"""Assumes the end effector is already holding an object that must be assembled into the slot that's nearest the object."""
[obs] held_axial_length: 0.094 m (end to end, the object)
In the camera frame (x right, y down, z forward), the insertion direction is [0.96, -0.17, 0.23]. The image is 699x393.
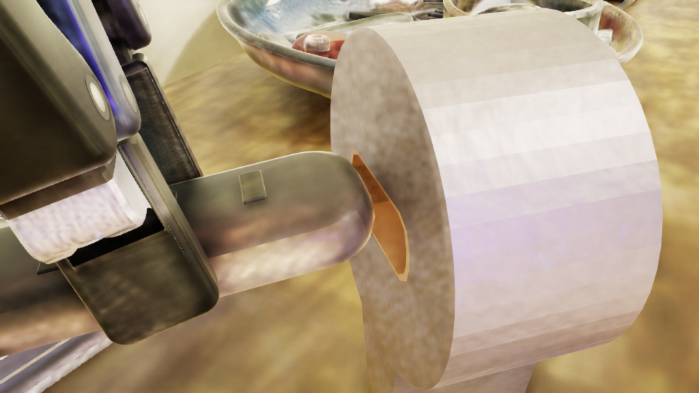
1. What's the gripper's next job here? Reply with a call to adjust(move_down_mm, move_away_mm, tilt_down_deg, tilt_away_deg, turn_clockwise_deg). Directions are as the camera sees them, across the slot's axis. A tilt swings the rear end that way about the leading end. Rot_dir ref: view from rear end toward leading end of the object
adjust(4.7, 6.0, -5, -7, 0)
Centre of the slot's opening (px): (376, 210)
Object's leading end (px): (366, 191)
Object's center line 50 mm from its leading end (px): (143, 249)
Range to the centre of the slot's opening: 14.5 cm
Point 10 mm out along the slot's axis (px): (335, 217)
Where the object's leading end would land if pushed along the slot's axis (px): (379, 188)
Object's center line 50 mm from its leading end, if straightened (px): (134, 231)
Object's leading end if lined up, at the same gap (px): (363, 212)
